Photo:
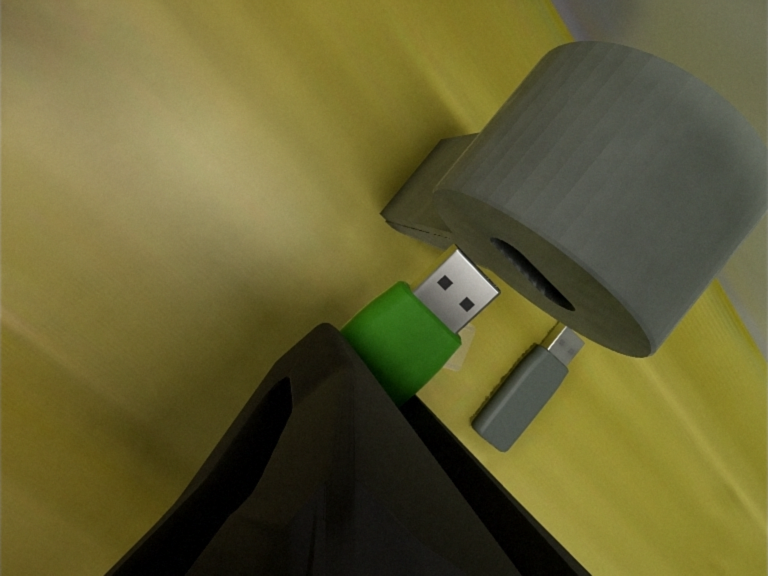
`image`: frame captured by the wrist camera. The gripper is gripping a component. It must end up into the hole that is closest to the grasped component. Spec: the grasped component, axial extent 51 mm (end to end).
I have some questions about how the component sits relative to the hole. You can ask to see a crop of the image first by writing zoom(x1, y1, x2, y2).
zoom(330, 110, 640, 420)
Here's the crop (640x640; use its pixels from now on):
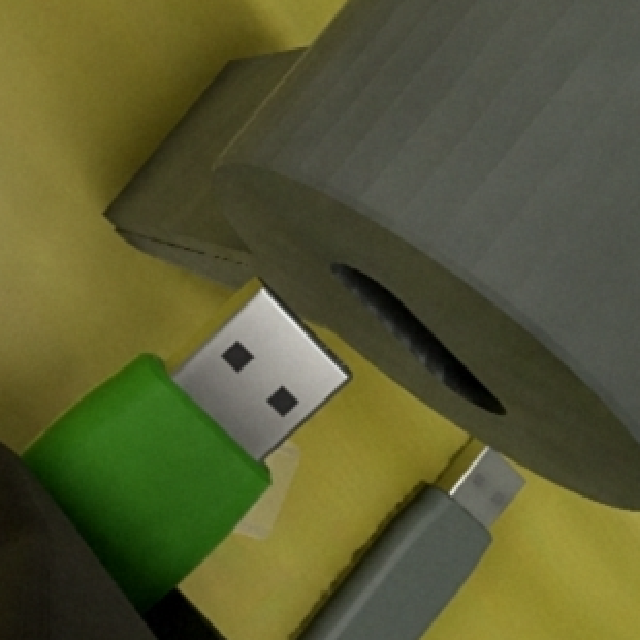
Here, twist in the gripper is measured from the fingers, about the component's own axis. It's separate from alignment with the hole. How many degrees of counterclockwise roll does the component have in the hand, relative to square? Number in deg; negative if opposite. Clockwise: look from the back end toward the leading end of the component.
9
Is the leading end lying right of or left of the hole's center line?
left
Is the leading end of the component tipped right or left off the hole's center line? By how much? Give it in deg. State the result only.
right, 8°
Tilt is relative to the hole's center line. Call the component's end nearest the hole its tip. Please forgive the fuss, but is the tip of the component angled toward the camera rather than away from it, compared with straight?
Yes
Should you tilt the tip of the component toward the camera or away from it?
away
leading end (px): (306, 324)
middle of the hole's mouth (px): (418, 340)
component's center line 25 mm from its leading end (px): (104, 513)
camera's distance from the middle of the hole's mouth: 10.4 cm
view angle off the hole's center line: 78°
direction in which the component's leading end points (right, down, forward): [0.71, -0.68, -0.17]
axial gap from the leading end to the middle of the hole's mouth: 5.1 mm
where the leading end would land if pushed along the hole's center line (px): (342, 280)
